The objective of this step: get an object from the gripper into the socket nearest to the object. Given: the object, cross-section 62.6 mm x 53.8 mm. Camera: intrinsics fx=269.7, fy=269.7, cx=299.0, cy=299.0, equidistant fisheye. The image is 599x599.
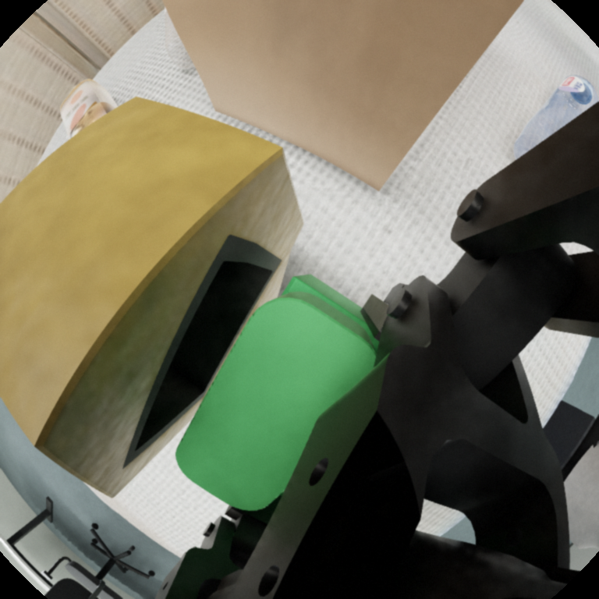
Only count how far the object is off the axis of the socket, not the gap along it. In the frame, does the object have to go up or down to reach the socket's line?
It has to go down in the frame.
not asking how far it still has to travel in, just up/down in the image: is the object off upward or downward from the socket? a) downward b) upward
b
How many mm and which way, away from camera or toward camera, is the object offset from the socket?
4 mm toward the camera.
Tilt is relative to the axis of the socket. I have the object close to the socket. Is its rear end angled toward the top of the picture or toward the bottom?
Bottom
